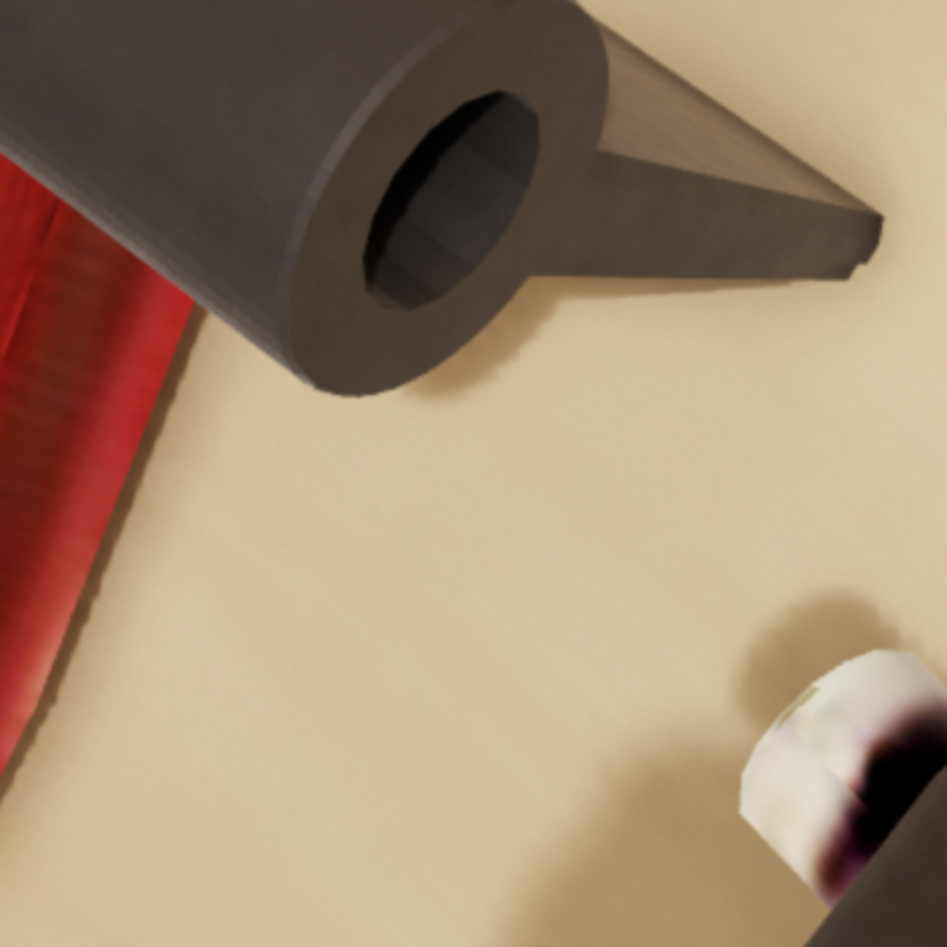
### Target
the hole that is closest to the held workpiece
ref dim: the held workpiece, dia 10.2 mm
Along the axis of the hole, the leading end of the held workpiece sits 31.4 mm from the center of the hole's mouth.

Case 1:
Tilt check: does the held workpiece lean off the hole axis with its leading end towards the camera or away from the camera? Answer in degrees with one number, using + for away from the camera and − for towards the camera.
+3

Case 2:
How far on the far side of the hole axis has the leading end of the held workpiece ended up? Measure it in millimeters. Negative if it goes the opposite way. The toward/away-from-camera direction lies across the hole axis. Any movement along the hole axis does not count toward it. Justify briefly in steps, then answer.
Leading end at (808, 715), hole at (452, 202)
Gap along the axis ≈ 31.4 mm
Pushed straight in, it lands at (306, 336)
Its miss has a component of 40.5 px towards the camera
Scale that way ≈ 10.43 px/mm
Offset = 40.5 / 10.43 = 3.9 mm
=> -3.9

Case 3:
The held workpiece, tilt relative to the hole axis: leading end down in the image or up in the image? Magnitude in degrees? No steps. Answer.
Up, 8°

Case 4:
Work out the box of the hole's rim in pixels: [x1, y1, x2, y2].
[362, 91, 539, 310]
